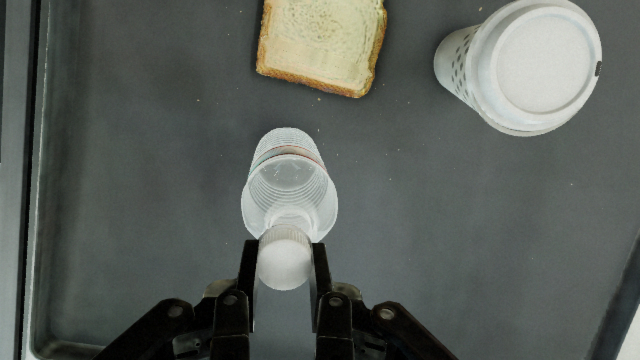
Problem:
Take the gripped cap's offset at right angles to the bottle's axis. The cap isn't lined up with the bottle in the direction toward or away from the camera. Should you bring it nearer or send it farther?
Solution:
Nearer

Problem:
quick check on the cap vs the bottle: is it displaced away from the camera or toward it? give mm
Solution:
away from the camera, 2.0 mm

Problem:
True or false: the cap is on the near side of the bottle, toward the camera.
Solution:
False

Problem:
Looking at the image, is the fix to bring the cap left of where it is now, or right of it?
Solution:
The fix is to bring it right.

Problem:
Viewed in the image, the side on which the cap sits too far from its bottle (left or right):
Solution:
Left
